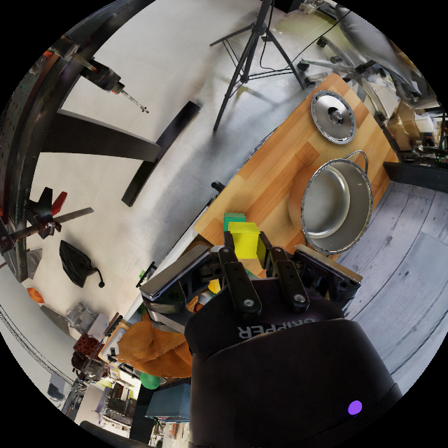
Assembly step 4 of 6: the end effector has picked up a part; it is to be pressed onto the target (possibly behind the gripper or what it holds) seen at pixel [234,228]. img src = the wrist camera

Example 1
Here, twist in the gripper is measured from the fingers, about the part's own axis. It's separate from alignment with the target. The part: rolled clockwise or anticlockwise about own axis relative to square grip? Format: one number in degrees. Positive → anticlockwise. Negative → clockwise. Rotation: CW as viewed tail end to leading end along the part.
-1
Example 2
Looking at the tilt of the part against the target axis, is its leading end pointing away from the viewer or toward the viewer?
toward
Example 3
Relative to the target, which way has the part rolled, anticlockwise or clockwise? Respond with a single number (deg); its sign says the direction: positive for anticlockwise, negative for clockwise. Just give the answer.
0
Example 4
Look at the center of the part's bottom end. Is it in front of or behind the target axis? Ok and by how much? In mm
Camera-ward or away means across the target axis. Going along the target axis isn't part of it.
3.0 mm in front
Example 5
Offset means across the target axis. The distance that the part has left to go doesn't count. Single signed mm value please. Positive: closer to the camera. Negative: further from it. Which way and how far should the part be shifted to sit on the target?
-3.0
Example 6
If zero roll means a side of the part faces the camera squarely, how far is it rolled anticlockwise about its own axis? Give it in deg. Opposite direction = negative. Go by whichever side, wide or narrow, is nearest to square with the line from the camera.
-20
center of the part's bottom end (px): (240, 233)
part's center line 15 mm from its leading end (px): (242, 239)
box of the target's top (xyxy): [223, 217, 246, 238]
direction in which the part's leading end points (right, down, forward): [-0.04, -0.36, 0.93]
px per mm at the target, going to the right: 0.7
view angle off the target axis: 18°
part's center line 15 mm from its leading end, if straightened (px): (242, 238)
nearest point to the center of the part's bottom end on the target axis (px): (236, 237)
